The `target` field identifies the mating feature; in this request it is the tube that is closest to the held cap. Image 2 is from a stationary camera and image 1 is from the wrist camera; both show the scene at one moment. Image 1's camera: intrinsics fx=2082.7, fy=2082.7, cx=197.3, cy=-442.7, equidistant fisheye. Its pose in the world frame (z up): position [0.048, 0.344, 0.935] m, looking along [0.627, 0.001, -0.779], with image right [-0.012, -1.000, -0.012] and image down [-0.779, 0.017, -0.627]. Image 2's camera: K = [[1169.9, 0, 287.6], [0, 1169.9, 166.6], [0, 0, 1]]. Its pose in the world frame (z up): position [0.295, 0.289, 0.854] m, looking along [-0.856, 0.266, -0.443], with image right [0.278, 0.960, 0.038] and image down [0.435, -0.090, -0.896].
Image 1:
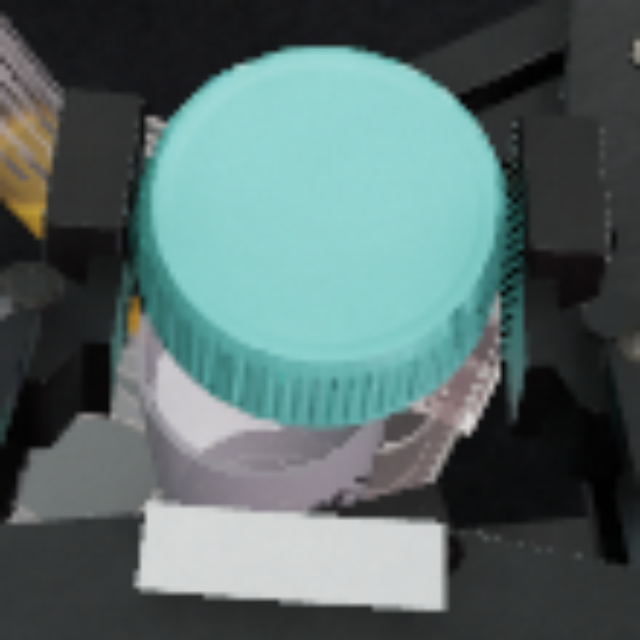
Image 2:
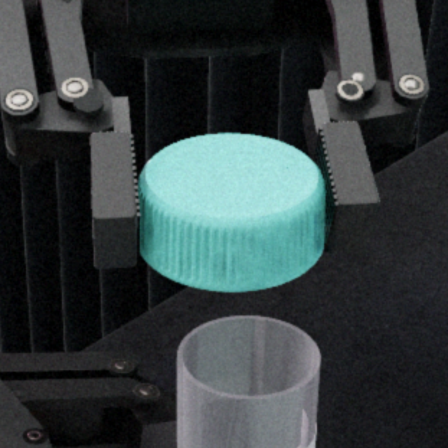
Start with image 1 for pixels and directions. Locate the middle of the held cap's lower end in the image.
(318, 259)
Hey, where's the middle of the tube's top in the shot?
(267, 353)
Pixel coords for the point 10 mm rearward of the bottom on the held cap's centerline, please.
(323, 218)
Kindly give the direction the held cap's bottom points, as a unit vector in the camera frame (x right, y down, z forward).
[0.00, 0.66, 0.75]
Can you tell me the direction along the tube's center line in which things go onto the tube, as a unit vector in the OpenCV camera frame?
[0.01, 0.63, 0.78]
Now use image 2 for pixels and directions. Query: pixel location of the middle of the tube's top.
(249, 354)
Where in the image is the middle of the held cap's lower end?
(230, 238)
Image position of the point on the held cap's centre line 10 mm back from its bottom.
(231, 191)
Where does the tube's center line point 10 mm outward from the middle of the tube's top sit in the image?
(250, 311)
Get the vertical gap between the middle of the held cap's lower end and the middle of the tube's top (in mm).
27.1
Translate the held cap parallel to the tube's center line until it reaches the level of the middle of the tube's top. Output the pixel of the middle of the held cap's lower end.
(228, 360)
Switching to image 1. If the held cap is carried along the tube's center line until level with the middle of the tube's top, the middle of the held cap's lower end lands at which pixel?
(308, 343)
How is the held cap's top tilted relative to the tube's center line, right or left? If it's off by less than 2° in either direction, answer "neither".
neither
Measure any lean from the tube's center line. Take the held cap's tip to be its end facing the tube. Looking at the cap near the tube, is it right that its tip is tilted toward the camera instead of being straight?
Yes
